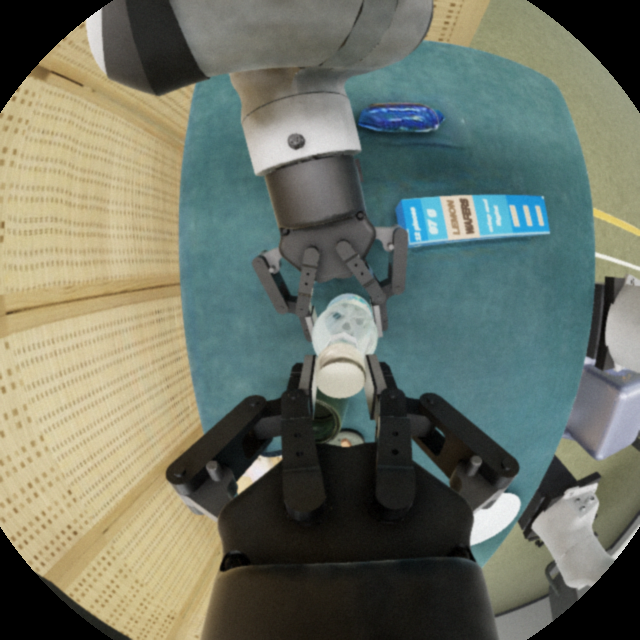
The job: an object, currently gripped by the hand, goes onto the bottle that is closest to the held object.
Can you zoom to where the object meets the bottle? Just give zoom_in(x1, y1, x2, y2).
zoom_in(310, 310, 410, 410)
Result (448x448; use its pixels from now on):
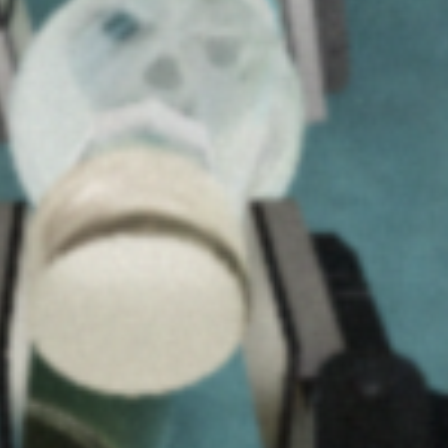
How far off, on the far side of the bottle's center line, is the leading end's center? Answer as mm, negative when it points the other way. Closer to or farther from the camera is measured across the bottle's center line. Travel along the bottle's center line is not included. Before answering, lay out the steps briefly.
Leading end at [134, 233], bottle at [140, 200]
Gap along the axis ≈ 14.8 mm
Pushed straight on, it lands at [140, 201]
Its miss has a component of 1.3 px away from the camera
Scale that way ≈ 6.02 px/mm
Offset = 1.3 / 6.02 = 0.2 mm
Answer: +0.2
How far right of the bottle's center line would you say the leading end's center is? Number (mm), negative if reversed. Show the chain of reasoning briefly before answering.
Leading end at [134, 233], bottle at [140, 200]
Gap along the axis ≈ 14.8 mm
Pushed straight on, it lands at [140, 201]
Its miss has a component of 0.1 px left
Scale that way ≈ 6.37 px/mm
Offset = 0.1 / 6.37 = 0.0 mm
Answer: 0.0
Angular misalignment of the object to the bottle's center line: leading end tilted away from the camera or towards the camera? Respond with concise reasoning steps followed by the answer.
If it were straight, the object would be seen about 21° from end-on
It's seen about 38° from end-on
Its tail end leans 38 - 21 = 17° away from the camera, so its leading end points towards the camera
Answer: towards
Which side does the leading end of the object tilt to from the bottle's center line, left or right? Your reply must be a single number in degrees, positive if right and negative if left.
-9
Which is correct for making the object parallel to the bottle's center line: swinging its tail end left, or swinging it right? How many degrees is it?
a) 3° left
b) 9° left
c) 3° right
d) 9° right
b
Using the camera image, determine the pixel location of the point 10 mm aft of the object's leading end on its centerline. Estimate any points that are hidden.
[136, 277]
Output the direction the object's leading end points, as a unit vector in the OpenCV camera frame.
[0.03, -0.48, 0.88]
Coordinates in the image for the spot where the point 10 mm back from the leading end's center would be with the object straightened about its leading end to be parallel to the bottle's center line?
[129, 258]
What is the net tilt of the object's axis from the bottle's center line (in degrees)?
18
